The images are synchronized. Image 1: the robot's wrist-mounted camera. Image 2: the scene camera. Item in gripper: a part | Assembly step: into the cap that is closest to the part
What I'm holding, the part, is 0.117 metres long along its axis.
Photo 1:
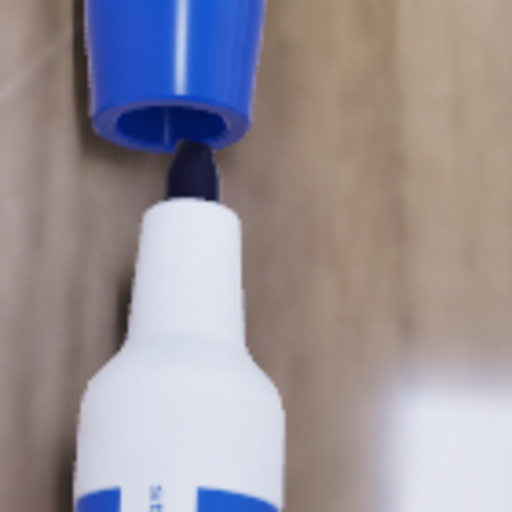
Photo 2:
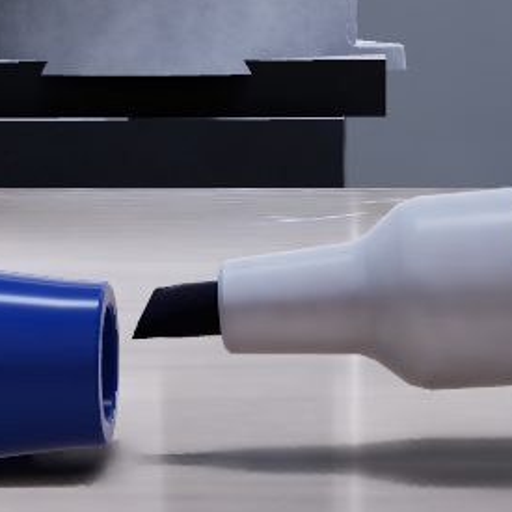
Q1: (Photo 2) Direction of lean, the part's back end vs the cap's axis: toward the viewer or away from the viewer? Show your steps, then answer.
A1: If it were straight, the part would be seen about 83° from end-on
It's seen about 81° from end-on
Its back end leans 83 - 81 = 2° toward the viewer, so its leading end points away from the viewer
Final answer: Toward
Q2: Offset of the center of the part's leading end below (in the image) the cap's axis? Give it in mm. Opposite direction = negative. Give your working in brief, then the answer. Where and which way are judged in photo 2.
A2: Leading end at [131, 323], cap at [109, 363]
Gap along the axis ≈ 1.9 mm
Pushed straight in, it lands at [111, 323]
Its miss has a component of 40.6 px toward the top of the picture
Scale that way ≈ 10.78 px/mm
Offset = 40.6 / 10.78 = 3.8 mm
Final answer: -3.8
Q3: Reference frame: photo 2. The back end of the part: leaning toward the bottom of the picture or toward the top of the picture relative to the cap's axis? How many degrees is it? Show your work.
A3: Leading end at [131, 323]
30 mm back along its center line: [453, 300]
If it were straight, that would be at [454, 322]
The difference has a component of 22.3 px toward the top of the picture
At about 10.83 px/mm, that's 22.3 / 10.83 = 2.1 mm
Its back end leans asin(2.1 / 30) = 4° that way, so its leading end points toward the bottom of the picture
Final answer: Up, 4°
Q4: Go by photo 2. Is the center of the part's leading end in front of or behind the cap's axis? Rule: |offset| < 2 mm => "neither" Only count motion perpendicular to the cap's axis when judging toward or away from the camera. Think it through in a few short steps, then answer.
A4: Photo 2: leading end at [131, 323], cap at [109, 363]
Photo 1: leading end at [189, 133], cap at [170, 127]
Let g be the gap along the axis, d the offset away from photo 2's camera, and s the offset downward in photo 2
s ≈ -3.8 mm
In photo 2 it looks 2.0 mm out along the axis: 0.99 g + 0.13 d = 2.0
In photo 1 it looks 1.8 mm across the axis (right is positive): 0.98 d - 0.19 s = 1.8
Solving: g = 1.9 mm, d = 1.1 mm
Final answer: neither
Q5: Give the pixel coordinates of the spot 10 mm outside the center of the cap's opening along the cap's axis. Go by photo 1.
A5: [168, 226]
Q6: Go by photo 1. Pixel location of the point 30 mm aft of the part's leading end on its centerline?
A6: [174, 443]
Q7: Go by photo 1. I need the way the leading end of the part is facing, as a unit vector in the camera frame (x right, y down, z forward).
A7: [0.03, -0.96, 0.29]
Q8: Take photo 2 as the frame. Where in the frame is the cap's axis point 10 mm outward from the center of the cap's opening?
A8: [217, 363]
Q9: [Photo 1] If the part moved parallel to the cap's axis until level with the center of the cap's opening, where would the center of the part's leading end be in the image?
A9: [190, 114]
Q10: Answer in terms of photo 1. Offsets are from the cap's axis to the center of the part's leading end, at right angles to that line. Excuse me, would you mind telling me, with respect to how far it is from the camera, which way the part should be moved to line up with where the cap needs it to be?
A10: Farther from the camera
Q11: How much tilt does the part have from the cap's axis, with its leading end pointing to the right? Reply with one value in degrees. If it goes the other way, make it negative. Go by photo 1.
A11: 1
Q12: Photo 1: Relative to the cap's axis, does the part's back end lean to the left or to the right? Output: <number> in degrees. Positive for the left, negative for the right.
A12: 1
